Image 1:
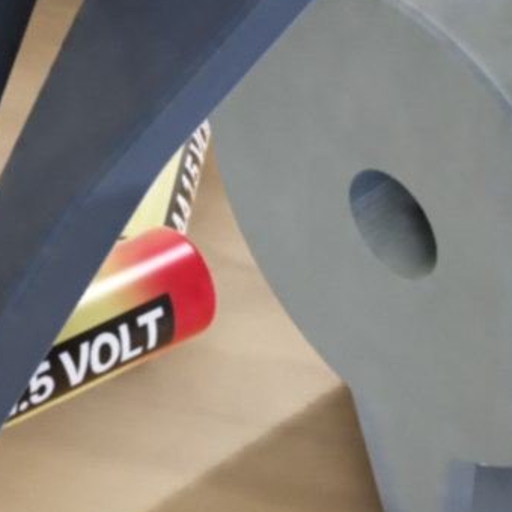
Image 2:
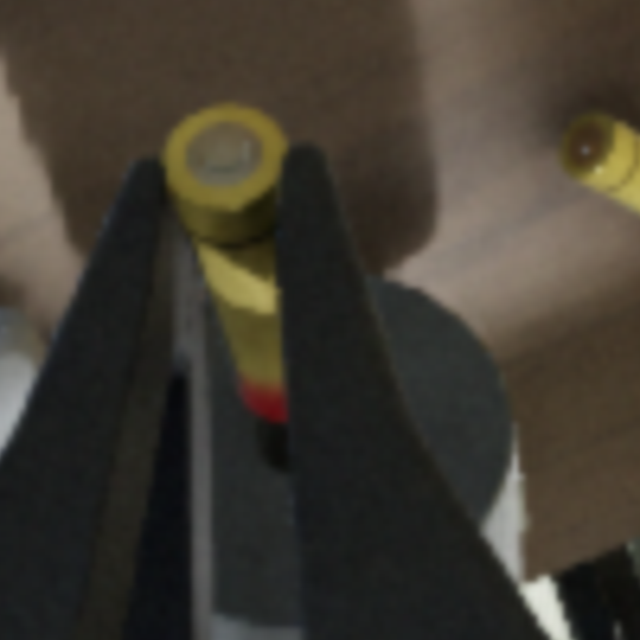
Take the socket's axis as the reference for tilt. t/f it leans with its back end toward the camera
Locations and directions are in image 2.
true
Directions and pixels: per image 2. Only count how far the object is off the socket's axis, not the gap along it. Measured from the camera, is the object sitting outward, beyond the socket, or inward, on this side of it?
Inward
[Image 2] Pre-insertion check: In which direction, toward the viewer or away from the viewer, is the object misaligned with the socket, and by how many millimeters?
Toward the viewer, 8.2 mm
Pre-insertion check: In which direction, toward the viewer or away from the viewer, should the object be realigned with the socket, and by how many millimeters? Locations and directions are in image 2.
Away from the viewer, 8.2 mm
